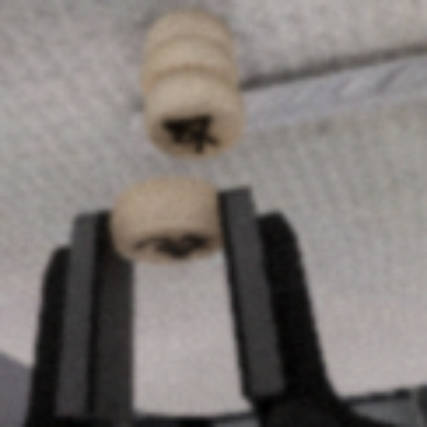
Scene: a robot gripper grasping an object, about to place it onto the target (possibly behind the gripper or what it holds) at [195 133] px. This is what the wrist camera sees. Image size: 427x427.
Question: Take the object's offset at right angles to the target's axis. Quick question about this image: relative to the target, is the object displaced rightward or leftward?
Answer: It's displaced leftward.

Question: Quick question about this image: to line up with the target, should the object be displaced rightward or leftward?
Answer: It should be displaced rightward.

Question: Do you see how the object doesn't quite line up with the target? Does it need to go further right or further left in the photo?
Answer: It needs to go further right.

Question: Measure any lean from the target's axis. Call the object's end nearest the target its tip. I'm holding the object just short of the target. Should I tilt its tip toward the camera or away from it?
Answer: Away from the camera.
